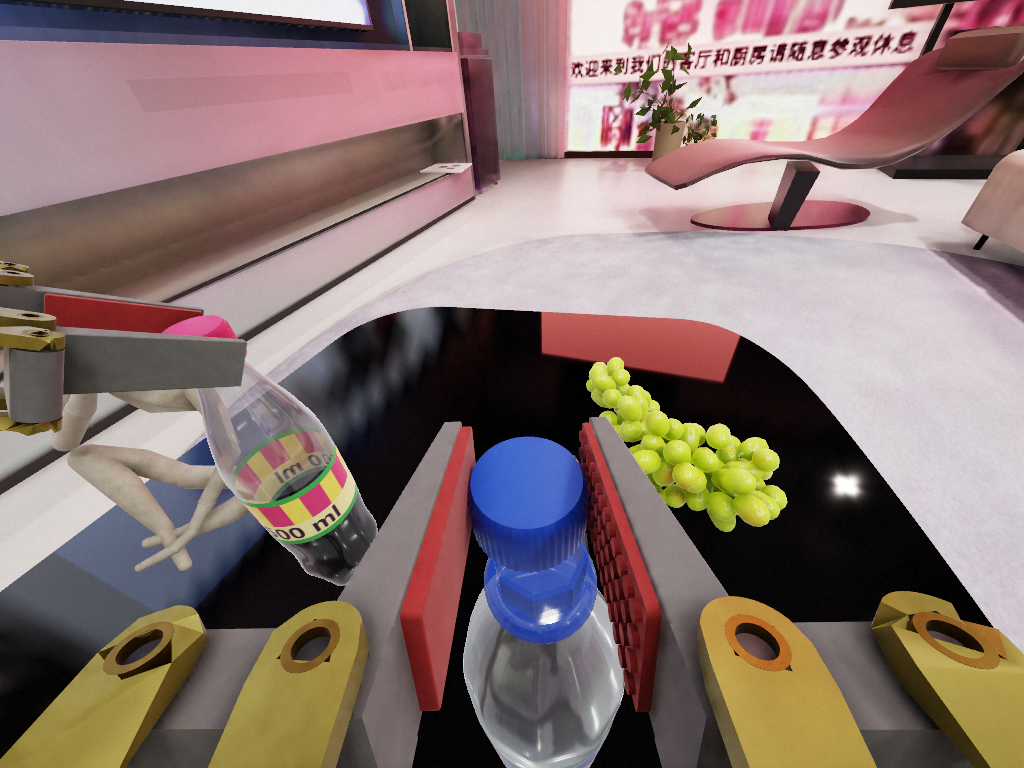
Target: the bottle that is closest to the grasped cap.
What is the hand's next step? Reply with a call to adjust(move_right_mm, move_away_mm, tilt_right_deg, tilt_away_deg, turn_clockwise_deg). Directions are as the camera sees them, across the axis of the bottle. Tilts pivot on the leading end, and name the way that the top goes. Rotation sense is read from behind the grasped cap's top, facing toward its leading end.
adjust(2.0, -7.7, 1, -1, 0)
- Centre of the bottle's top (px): (538, 548)
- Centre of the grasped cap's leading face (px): (529, 515)
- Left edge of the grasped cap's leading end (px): (472, 517)
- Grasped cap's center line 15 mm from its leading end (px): (526, 480)
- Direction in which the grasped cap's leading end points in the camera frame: [0.07, 0.79, 0.62]
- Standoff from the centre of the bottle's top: 3.2 mm
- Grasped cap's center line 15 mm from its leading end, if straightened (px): (526, 481)
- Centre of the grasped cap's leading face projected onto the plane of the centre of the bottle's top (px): (529, 521)
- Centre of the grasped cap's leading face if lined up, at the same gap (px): (538, 542)
